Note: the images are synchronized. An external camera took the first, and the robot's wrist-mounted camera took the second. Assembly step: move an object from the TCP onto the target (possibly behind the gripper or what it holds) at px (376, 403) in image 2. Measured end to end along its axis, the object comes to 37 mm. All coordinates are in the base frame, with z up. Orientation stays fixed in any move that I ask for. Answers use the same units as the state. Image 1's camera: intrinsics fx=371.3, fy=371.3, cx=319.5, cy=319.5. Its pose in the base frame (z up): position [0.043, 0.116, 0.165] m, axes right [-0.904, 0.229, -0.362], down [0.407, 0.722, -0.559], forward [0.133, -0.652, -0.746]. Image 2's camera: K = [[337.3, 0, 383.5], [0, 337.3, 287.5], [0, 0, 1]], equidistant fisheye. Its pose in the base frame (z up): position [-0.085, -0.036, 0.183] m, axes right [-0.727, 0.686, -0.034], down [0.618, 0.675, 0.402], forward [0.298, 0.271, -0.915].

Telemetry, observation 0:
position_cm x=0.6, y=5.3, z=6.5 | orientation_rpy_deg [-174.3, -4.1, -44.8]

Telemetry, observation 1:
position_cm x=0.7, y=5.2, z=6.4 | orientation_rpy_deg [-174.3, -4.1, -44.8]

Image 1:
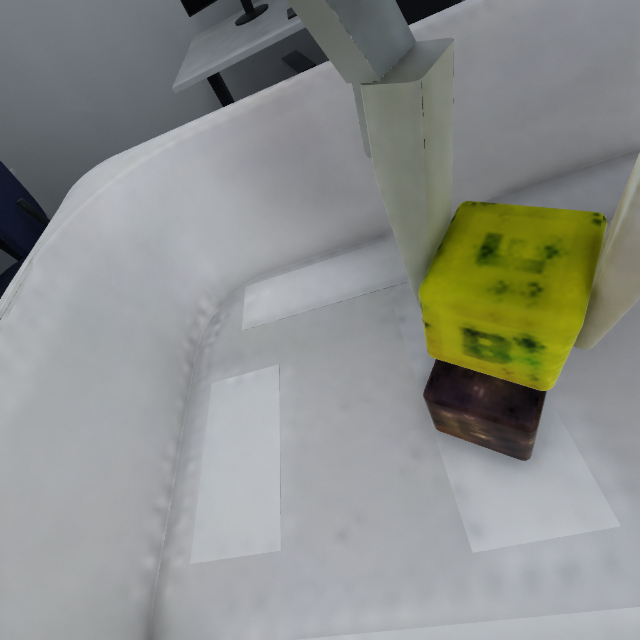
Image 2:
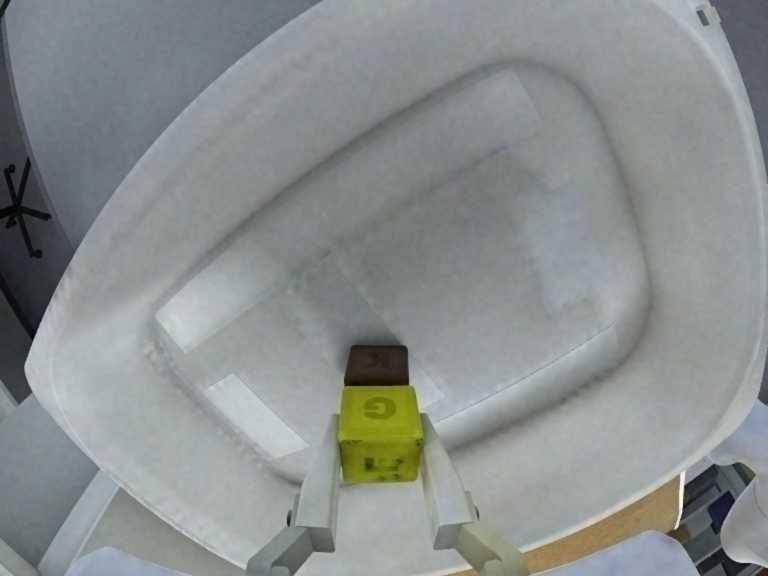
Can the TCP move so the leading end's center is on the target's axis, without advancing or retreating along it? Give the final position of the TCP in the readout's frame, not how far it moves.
x=1.4, y=5.6, z=6.4
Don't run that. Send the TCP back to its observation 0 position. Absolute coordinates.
x=0.6, y=5.3, z=6.5
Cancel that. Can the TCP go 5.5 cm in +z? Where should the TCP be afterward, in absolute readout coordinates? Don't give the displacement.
x=0.7, y=5.2, z=11.9
